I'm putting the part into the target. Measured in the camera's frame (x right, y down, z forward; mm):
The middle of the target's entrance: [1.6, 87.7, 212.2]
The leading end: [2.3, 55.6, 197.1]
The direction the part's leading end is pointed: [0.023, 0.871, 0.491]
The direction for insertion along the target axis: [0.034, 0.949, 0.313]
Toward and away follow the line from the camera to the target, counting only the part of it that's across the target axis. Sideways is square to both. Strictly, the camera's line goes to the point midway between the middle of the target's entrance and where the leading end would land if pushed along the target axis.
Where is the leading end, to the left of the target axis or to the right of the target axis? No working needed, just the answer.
Right
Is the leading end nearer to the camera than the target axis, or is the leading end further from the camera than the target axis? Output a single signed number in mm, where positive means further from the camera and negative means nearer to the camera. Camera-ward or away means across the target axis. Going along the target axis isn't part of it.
-4
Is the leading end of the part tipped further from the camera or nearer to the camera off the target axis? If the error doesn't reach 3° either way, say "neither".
Further
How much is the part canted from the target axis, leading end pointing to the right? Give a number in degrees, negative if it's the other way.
0
